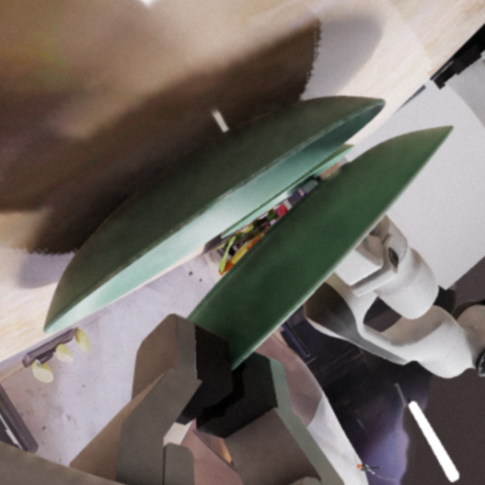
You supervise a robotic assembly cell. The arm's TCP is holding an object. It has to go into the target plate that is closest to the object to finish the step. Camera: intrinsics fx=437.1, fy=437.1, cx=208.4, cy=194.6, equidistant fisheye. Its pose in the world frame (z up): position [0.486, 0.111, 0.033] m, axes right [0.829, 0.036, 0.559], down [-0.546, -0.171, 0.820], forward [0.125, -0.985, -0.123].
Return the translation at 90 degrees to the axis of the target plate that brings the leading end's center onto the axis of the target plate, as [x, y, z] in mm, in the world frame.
[-7.1, -12.3, 0.0]
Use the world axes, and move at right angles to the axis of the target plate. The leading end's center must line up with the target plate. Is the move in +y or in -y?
-y
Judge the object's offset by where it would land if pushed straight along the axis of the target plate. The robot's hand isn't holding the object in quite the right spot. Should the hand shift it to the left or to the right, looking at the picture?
It should shift it to the left.
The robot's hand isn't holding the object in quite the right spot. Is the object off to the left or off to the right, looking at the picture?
It's off to the right.
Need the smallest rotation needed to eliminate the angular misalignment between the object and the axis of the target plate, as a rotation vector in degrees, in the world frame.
[12, -9, 0]
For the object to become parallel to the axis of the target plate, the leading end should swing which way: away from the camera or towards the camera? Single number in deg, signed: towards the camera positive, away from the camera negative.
11.0
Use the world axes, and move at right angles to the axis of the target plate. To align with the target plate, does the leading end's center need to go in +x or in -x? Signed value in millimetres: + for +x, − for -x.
-7.1
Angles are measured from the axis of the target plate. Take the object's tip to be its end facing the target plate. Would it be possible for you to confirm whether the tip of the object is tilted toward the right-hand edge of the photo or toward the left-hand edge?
It is tilted toward the left-hand edge.
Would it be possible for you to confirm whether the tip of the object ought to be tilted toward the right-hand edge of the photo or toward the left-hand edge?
It ought to be tilted toward the right-hand edge.
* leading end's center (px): [267, 258]
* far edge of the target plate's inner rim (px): [226, 228]
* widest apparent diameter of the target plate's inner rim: 399 px
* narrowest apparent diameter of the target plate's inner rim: 26 px
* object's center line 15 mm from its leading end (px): [293, 283]
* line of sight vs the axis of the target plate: 87.0°
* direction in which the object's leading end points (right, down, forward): [-0.68, -0.67, 0.31]
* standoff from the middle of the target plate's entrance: 23.7 mm
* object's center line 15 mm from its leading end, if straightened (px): [287, 287]
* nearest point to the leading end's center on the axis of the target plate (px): [250, 268]
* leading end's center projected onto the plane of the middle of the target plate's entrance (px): [235, 211]
